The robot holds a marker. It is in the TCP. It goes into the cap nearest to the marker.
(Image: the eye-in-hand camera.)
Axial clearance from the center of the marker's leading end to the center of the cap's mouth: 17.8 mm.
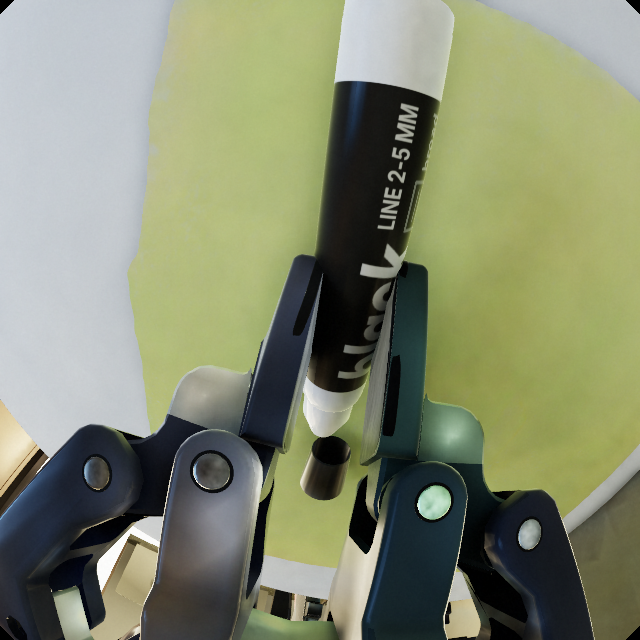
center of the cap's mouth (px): (331, 450)
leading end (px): (322, 427)
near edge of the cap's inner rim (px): (327, 464)
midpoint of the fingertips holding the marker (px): (352, 284)
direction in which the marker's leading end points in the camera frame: [-0.12, 0.80, 0.59]
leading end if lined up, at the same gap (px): (340, 418)
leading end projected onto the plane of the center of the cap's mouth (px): (315, 459)
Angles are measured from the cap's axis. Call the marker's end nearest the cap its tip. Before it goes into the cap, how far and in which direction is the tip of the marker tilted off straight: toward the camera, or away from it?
10° away from the camera
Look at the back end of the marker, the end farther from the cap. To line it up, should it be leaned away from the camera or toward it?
Away
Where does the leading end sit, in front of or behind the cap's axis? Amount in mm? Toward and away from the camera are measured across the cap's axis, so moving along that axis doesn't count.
in front, 6.3 mm
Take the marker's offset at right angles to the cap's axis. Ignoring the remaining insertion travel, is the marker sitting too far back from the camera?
No.
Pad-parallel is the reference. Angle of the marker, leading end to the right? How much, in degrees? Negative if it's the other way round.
+1
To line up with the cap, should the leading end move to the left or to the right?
right
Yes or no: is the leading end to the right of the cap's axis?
no
